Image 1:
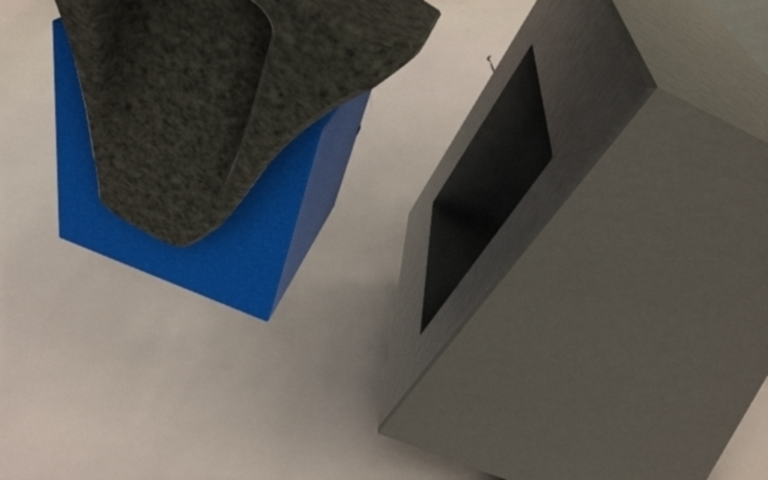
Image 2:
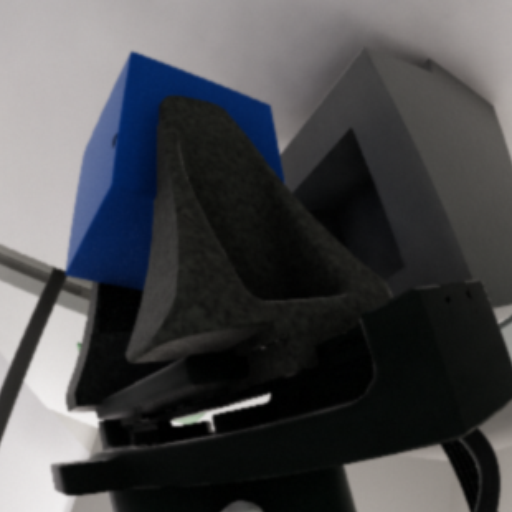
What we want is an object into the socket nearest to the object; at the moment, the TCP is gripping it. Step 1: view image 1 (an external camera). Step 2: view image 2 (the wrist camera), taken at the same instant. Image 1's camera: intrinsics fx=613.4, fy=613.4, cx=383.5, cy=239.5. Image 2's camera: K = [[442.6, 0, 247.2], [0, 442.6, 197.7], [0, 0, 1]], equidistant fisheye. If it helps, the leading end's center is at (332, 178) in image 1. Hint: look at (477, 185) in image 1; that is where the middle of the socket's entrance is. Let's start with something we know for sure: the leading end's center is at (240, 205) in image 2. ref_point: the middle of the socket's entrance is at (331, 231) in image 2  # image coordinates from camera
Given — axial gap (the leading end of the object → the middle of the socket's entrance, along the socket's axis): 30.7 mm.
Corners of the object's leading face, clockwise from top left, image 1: (390, 41), (336, 207), (270, 324), (325, 130)
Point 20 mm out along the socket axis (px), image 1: (397, 149)
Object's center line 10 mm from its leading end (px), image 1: (290, 161)
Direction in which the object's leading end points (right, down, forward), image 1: [0.93, 0.38, 0.00]
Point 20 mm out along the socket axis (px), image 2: (282, 228)
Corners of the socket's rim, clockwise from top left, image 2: (351, 126), (405, 267), (310, 326), (280, 206)
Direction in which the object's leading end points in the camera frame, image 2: [0.84, 0.25, 0.48]
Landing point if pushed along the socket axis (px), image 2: (316, 211)
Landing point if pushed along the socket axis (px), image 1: (454, 231)
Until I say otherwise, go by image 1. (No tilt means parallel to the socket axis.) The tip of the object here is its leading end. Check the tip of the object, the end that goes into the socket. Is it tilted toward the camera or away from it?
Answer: Toward the camera
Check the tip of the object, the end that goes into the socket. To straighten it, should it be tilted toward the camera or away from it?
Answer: Away from it
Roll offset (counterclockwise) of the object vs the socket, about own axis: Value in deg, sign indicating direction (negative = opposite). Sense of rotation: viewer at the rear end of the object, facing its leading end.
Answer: 1
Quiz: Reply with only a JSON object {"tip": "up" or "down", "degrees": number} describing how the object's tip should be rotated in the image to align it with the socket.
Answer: {"tip": "down", "degrees": 2}
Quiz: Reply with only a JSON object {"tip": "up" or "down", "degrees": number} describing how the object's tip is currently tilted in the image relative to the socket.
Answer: {"tip": "up", "degrees": 2}
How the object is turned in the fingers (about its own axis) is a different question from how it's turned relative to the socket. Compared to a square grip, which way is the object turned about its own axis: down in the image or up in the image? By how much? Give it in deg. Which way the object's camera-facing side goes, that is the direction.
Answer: Up, 2 degrees
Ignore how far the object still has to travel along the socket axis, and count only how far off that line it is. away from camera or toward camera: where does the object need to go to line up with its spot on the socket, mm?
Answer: toward camera, 2 mm
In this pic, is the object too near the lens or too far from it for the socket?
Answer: Too far
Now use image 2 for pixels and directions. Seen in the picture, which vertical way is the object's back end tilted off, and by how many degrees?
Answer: Up, 10°
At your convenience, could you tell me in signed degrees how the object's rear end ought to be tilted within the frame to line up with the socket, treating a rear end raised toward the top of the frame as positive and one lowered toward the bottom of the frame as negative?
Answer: -10°
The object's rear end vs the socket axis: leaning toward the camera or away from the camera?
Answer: Toward
